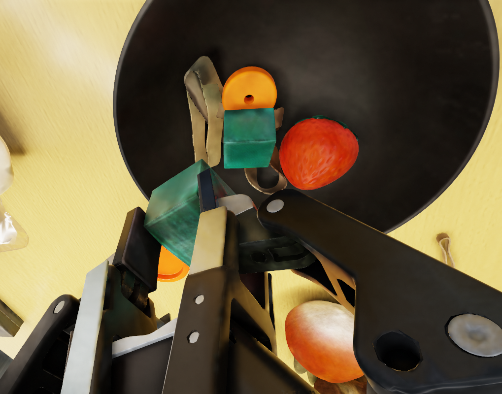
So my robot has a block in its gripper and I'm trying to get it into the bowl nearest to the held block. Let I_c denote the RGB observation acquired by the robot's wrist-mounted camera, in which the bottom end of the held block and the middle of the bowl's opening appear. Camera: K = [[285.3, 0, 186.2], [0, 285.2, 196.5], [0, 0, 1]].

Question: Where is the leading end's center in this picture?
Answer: (198, 196)

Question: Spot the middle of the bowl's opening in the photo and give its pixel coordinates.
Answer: (273, 145)

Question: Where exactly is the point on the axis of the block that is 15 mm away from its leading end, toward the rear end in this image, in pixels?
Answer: (197, 214)

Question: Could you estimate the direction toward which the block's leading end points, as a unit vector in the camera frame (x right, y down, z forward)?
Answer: [0.08, -0.63, 0.78]

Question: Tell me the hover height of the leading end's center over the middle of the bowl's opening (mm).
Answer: 10

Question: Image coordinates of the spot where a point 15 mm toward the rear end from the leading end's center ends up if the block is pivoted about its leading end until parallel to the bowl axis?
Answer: (193, 214)

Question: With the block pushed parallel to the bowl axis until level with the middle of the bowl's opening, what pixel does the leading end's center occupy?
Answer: (201, 186)

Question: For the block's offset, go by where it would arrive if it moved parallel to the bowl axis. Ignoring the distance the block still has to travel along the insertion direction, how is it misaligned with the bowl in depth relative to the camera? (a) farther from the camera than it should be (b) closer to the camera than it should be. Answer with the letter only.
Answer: a

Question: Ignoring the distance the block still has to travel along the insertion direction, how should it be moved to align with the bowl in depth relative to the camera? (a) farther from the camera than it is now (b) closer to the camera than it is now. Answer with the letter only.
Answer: b

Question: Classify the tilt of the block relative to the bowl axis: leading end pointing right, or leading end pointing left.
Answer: Left

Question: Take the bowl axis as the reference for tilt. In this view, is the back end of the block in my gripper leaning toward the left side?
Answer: No

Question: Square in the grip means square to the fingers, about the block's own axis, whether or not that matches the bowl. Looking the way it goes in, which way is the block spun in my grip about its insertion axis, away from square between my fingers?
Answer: Counterclockwise
